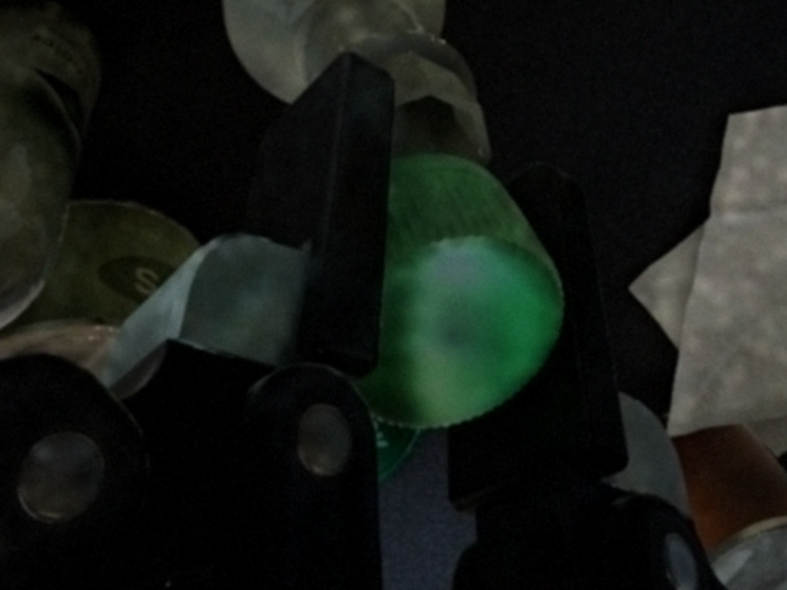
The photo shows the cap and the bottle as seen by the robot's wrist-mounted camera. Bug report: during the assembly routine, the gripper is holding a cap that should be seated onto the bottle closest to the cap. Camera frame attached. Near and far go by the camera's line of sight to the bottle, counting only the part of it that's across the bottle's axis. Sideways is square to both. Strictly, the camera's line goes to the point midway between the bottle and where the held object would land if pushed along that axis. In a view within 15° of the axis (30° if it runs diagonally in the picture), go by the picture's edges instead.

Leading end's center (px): (414, 247)
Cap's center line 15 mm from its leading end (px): (451, 334)
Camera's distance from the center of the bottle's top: 11.1 cm
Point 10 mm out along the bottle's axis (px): (440, 194)
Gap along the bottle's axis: 13.6 mm
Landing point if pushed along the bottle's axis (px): (388, 188)

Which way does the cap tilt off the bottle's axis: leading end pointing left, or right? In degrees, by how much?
Right, 0.6°

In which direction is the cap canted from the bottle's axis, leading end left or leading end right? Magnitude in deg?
Right, 0.6°

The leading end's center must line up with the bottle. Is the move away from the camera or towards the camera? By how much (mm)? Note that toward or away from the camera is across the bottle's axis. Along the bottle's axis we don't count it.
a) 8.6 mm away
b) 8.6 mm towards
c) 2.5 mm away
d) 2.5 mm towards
d

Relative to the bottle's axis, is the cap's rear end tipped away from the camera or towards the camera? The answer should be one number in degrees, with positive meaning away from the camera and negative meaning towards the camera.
1.2
